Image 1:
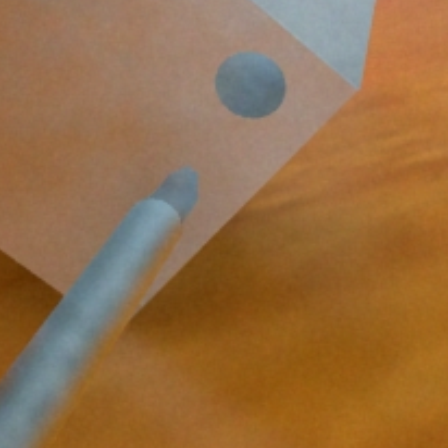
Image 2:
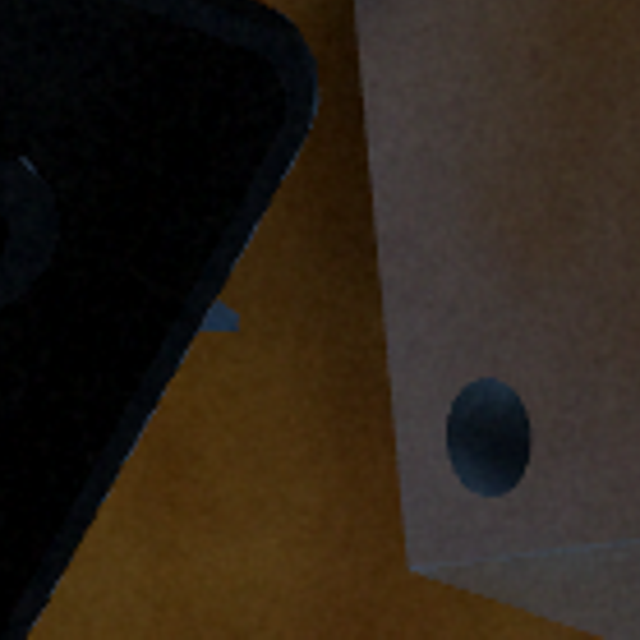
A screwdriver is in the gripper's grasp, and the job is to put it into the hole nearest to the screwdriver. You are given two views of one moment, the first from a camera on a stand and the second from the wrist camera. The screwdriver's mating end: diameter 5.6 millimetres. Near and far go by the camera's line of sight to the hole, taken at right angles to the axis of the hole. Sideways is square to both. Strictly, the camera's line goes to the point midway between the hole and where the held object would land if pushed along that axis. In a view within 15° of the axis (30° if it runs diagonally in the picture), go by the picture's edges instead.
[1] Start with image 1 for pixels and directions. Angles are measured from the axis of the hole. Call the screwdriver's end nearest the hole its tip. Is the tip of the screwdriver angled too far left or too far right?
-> Too far right

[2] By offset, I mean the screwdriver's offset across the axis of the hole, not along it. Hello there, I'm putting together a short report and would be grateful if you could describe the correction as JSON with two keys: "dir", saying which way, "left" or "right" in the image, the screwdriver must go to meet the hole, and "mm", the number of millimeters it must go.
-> {"dir": "right", "mm": 2}

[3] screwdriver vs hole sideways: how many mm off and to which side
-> 2 mm, left

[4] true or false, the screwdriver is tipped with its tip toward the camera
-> false

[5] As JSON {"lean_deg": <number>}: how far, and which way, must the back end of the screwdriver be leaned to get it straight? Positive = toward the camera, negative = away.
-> {"lean_deg": -4}
